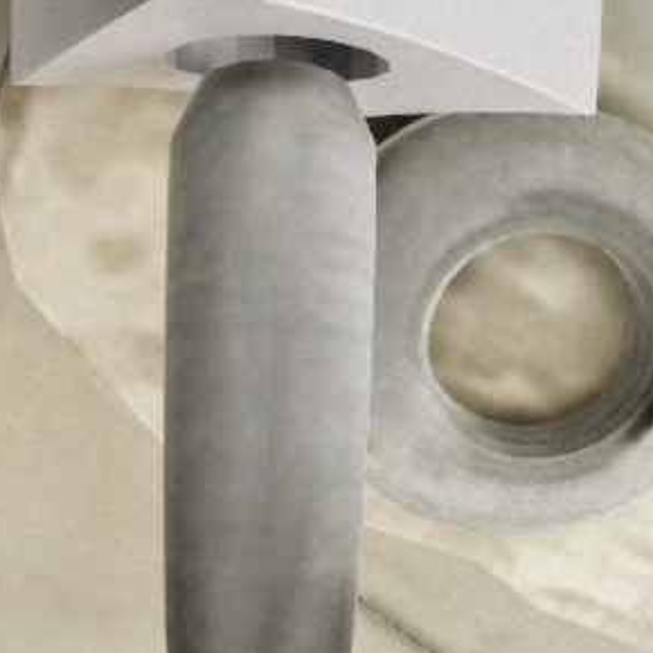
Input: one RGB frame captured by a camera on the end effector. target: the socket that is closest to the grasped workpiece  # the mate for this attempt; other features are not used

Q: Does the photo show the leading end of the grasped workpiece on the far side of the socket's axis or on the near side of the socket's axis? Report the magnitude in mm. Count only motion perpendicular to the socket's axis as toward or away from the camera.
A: 0.2 mm to the far side
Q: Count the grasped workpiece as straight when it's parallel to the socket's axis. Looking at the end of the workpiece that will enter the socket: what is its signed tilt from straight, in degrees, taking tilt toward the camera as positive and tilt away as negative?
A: -14°
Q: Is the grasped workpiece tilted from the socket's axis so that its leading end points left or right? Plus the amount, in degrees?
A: 1° left
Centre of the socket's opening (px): (276, 61)
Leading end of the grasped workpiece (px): (274, 90)
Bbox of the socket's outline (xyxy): [162, 34, 390, 82]
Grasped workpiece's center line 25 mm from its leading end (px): (269, 278)
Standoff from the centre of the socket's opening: 3.9 mm
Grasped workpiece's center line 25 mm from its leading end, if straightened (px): (267, 281)
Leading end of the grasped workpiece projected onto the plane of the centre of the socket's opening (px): (274, 61)
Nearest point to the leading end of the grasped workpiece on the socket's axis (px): (275, 90)
